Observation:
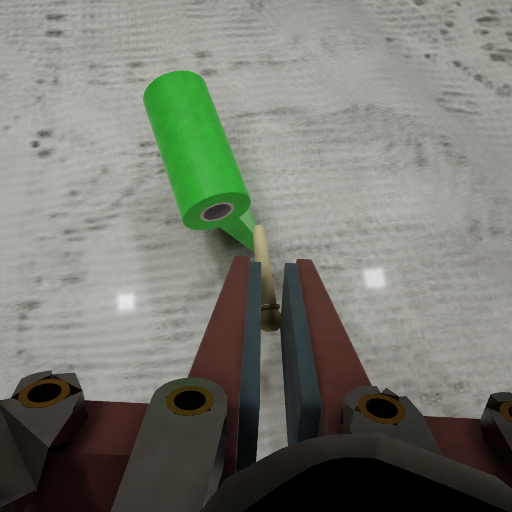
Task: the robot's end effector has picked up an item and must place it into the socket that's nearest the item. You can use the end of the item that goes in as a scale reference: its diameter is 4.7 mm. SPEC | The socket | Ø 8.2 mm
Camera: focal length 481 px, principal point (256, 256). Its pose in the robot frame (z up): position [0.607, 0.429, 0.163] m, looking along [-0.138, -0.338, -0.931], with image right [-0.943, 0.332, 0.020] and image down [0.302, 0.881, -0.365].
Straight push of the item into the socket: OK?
Not yet. Tilt the item's back end 13° right and 6° closer to the camera, pivoting on its leading end. Shift the item 9 mm left and 5 mm closer to the camera. Then slide it straight in.
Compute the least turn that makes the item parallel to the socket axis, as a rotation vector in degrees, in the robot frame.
[8, 0, 12]
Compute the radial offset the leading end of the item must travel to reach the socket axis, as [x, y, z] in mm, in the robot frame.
[10.0, 0.0, 3.2]
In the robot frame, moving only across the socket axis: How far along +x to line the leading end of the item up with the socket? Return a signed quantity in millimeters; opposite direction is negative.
10
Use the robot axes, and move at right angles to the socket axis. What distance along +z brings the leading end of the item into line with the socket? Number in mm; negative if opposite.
3
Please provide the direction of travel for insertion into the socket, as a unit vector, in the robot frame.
[0.00, -1.00, 0.00]
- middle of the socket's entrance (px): (217, 212)
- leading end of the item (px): (258, 226)
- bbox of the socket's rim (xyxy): [203, 204, 230, 219]
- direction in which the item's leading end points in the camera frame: [-0.12, -0.97, 0.23]
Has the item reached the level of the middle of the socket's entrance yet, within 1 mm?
no
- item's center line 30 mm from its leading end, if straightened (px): (295, 323)
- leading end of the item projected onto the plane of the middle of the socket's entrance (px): (250, 207)
